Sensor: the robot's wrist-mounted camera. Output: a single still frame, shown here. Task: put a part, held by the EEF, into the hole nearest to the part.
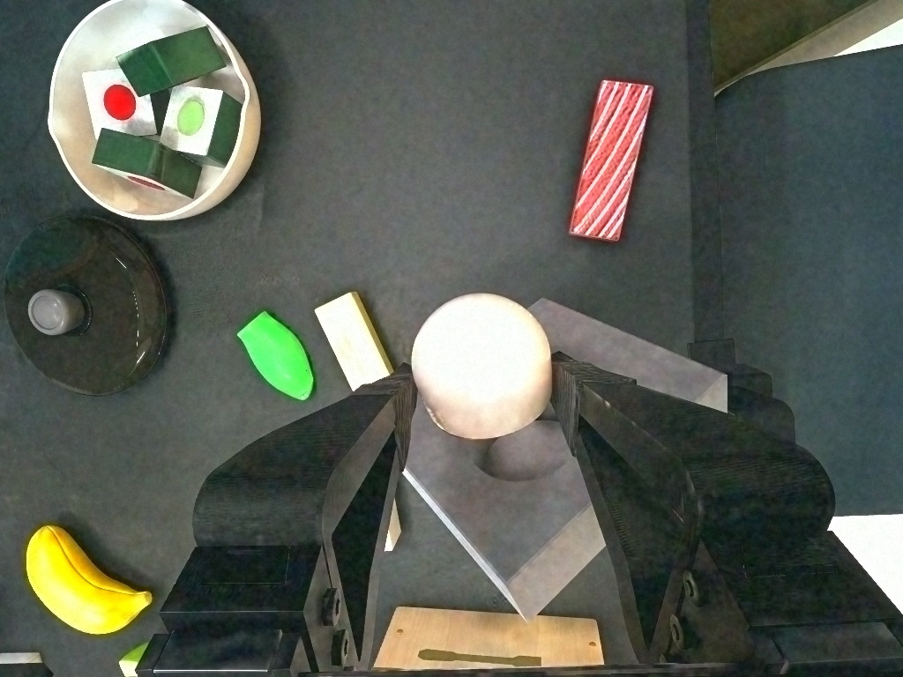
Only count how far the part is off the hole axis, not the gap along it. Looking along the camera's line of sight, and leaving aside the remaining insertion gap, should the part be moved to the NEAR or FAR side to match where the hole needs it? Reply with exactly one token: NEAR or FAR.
FAR

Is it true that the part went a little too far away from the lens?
No

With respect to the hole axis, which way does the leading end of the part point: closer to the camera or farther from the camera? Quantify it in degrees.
closer, 3°

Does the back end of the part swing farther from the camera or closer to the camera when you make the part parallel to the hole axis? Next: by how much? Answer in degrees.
closer, 3°

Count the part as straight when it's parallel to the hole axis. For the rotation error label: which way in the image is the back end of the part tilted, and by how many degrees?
Right, 7°

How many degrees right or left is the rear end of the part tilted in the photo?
7° right.
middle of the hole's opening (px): [523, 430]
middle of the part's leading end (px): [489, 395]
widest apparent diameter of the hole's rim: 119 px
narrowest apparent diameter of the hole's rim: 91 px
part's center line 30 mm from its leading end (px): [469, 309]
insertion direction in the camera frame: [0.33, 0.75, 0.58]
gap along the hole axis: 29 mm
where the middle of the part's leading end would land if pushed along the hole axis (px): [514, 456]
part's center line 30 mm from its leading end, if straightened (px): [456, 317]
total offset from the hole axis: 11 mm
